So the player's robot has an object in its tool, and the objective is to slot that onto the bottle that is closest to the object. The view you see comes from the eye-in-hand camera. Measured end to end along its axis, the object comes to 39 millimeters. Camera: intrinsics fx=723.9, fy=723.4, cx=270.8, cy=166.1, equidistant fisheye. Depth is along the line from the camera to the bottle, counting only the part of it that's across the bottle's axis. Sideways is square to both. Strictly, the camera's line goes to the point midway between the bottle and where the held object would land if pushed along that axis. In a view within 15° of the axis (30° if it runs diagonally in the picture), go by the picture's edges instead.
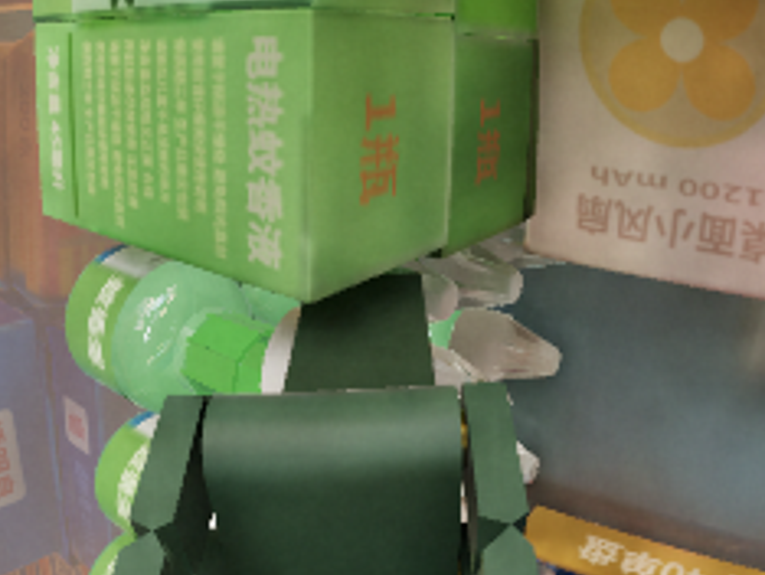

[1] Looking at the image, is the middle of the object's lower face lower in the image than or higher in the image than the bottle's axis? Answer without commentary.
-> higher

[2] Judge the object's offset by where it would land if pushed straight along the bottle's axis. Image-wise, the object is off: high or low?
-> High

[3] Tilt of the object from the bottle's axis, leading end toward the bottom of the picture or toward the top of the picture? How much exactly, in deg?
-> down, 9°

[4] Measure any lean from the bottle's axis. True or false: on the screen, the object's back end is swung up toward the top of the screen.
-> True

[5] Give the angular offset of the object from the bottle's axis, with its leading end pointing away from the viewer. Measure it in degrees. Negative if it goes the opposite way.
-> -9

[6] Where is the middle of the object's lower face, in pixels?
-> x=292, y=366

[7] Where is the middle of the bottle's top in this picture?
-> x=264, y=374

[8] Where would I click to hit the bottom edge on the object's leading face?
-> x=276, y=425

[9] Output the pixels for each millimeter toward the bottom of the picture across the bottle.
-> 4.4

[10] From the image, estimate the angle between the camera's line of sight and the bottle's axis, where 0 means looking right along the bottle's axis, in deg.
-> 52°

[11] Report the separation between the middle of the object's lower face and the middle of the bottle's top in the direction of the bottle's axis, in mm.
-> 6 mm

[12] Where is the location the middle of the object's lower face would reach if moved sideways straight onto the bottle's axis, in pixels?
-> x=285, y=382

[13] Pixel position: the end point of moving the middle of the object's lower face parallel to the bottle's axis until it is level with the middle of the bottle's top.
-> x=271, y=357
